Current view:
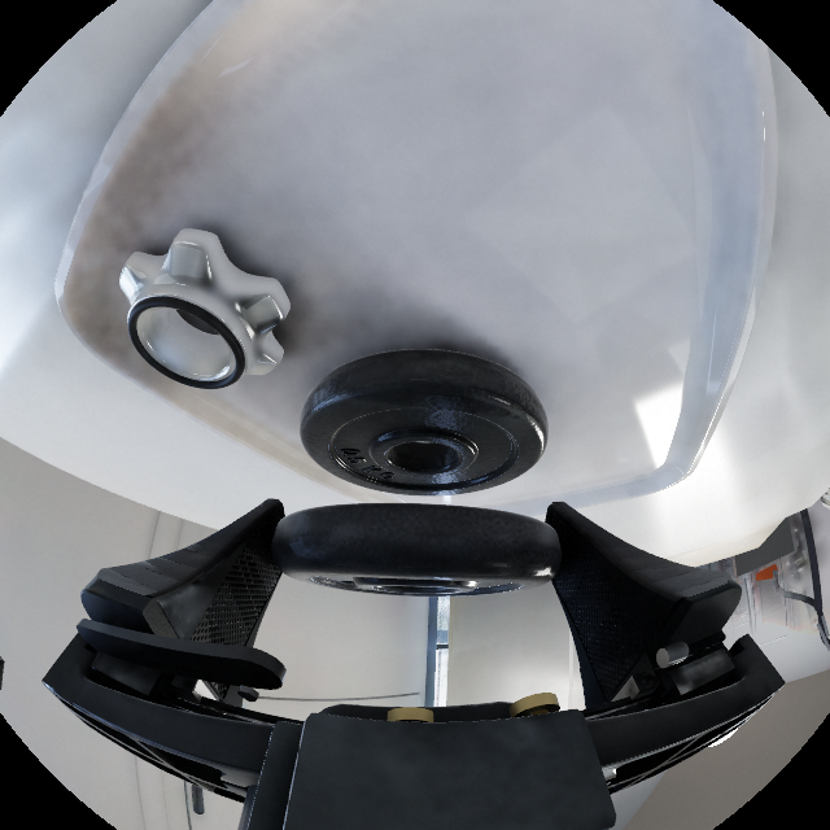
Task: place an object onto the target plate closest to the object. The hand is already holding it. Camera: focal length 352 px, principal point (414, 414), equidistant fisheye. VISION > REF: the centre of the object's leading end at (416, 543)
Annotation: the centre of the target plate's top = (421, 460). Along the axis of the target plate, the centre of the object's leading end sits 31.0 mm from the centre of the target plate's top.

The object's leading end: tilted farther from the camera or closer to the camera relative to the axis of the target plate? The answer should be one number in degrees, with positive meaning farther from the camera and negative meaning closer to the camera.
+1
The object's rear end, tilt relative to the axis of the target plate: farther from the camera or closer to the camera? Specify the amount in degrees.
Closer, 1 degree
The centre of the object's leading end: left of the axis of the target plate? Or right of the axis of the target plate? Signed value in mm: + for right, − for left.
-0.4
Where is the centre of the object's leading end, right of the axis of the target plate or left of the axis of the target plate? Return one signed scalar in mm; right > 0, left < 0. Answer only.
-0.4
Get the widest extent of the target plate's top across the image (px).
240 px
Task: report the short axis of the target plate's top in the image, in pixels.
105 px
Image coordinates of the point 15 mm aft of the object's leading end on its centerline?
(415, 586)
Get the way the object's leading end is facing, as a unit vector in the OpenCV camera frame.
[0.04, -0.84, 0.54]
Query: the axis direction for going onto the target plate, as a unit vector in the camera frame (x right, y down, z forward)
[0.05, -0.85, 0.52]
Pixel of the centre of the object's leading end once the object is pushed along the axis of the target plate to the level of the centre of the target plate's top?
(420, 460)
